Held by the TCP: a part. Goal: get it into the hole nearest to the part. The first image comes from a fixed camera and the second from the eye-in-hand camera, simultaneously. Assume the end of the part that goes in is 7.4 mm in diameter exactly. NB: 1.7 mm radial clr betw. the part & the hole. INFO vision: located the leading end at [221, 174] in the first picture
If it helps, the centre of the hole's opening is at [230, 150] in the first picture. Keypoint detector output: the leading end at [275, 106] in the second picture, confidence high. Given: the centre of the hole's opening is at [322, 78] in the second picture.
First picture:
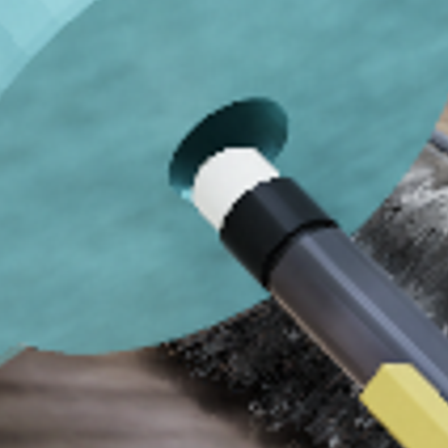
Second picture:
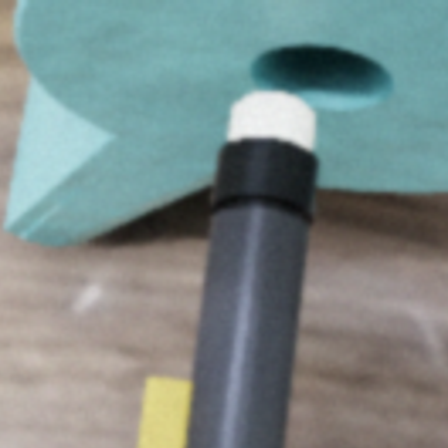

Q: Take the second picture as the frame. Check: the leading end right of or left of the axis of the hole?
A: Left
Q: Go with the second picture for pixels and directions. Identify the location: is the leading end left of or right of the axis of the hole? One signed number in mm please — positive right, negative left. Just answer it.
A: -3
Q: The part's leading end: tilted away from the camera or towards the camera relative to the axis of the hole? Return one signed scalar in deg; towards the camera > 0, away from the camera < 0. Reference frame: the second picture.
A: -3.4
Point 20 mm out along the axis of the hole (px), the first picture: [379, 324]
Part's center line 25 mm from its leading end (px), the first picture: [428, 387]
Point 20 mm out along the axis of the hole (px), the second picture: [293, 307]
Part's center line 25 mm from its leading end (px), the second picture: [238, 400]
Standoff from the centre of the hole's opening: 3 mm
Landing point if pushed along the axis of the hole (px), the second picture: [279, 74]
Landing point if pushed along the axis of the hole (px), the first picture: [199, 148]
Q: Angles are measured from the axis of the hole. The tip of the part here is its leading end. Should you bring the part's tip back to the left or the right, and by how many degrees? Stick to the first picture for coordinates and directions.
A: The right, 3.2°
